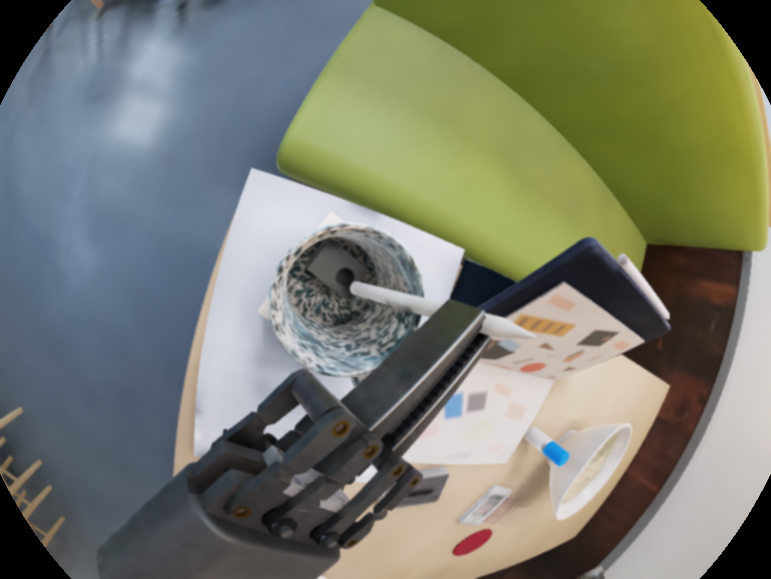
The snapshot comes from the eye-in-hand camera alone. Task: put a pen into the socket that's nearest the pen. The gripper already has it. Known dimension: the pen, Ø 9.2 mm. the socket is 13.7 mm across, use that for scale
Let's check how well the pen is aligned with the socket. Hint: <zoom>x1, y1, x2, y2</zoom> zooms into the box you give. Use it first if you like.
<zoom>310, 230, 420, 340</zoom>
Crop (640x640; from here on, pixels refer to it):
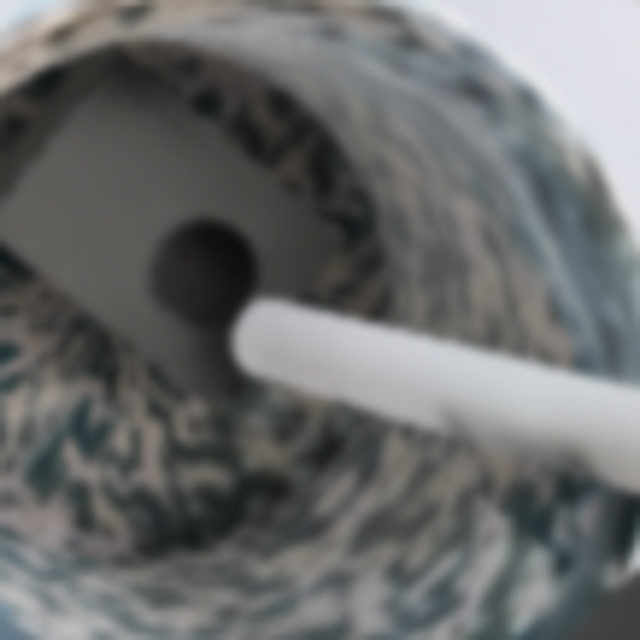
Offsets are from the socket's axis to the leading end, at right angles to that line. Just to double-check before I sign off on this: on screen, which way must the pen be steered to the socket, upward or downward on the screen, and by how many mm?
Upward, 7 mm
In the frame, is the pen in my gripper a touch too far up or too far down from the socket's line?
down
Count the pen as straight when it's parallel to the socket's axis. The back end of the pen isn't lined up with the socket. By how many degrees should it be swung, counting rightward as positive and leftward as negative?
-22°
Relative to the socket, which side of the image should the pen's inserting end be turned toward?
Right
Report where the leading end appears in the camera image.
[255, 334]
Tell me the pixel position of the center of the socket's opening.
[203, 273]
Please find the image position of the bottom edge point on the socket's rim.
[204, 328]
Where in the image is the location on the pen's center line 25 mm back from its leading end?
[383, 370]
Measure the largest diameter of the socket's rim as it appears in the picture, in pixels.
112
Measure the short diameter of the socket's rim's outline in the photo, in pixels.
106
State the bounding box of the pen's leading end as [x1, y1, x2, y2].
[227, 300, 284, 368]
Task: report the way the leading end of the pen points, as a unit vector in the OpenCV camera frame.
[-0.64, -0.16, 0.75]
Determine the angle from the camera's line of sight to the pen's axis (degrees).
35
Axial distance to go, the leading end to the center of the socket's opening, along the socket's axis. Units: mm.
Can't tell exactly from nearly end-on: roughly 4 to 26 mm. A side view would settle it.
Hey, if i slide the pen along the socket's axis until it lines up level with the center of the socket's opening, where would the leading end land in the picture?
[244, 324]
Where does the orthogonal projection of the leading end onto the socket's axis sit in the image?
[213, 282]
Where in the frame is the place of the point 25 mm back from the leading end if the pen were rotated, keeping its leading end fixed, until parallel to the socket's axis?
[303, 376]
